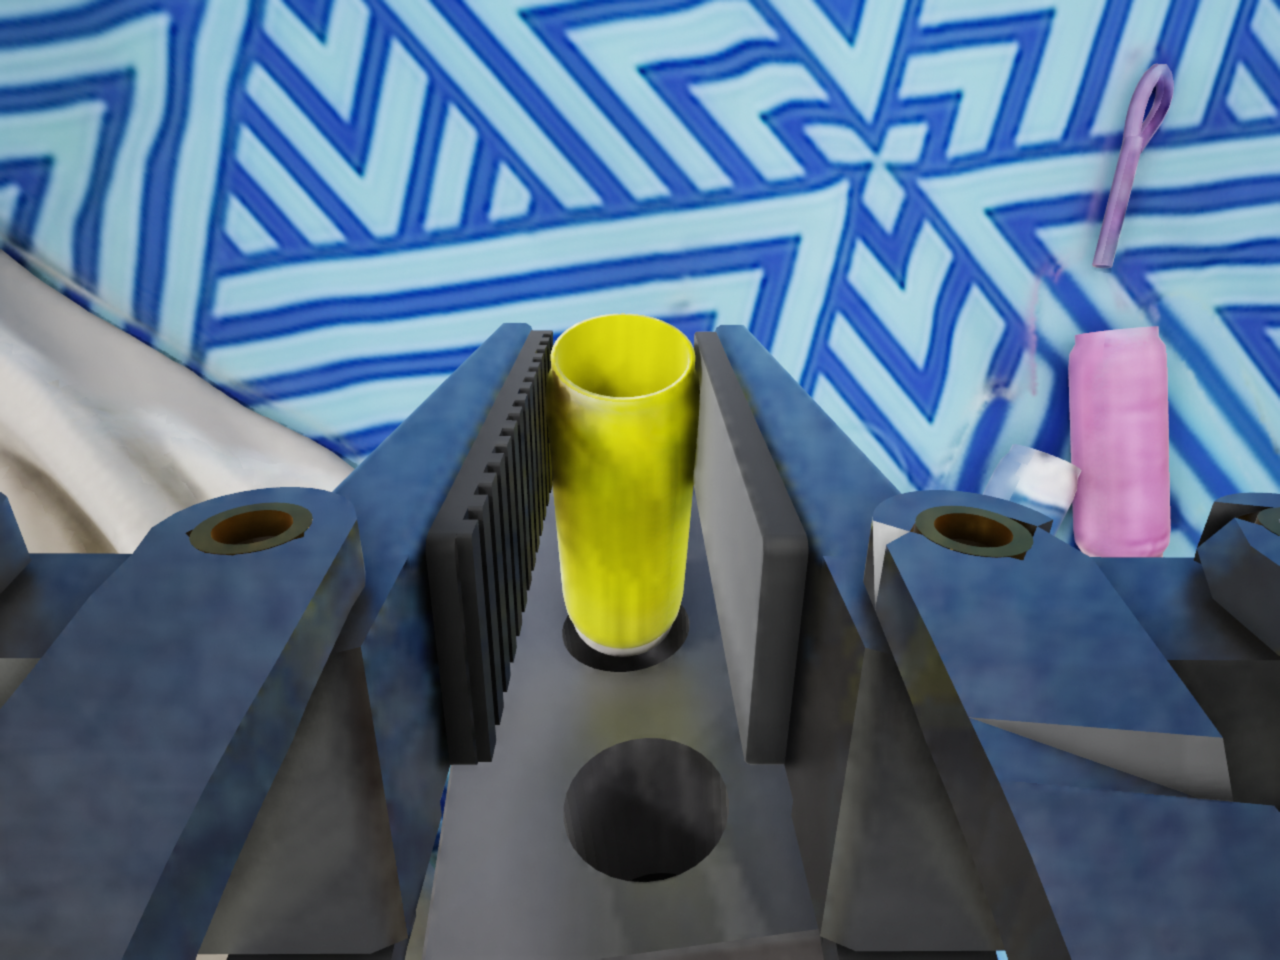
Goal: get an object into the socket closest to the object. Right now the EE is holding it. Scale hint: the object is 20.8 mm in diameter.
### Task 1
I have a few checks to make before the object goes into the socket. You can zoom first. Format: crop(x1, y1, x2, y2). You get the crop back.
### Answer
crop(300, 210, 1000, 910)
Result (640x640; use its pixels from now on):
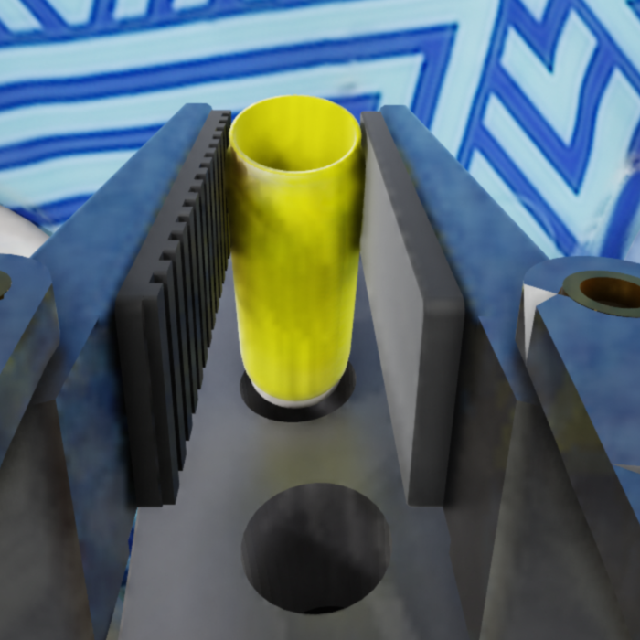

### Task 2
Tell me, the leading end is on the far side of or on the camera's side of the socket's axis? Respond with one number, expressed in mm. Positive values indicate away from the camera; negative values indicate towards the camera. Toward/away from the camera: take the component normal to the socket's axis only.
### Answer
-2.0

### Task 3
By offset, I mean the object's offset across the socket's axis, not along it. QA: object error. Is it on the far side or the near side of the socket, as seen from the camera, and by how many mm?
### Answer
Near side, 2.0 mm

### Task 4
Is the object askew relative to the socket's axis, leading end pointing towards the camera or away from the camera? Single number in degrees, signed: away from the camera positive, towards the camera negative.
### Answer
+16.6

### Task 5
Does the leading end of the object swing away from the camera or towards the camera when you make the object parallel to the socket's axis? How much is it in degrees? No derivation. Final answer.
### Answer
16.6 degrees towards

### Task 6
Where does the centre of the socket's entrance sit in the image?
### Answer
(297, 380)

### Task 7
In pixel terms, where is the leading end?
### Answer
(295, 367)

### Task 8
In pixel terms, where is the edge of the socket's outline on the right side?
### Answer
(355, 373)

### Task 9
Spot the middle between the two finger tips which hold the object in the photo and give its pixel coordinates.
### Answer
(295, 175)

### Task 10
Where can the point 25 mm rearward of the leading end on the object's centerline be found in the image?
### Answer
(295, 284)

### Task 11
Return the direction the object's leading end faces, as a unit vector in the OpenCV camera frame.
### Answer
[-0.02, 0.69, 0.72]

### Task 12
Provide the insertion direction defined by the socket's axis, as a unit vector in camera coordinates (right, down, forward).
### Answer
[0.08, 0.86, 0.50]

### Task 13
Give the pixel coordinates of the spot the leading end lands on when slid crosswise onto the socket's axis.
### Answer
(295, 361)

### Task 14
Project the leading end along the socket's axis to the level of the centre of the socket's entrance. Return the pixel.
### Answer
(297, 387)
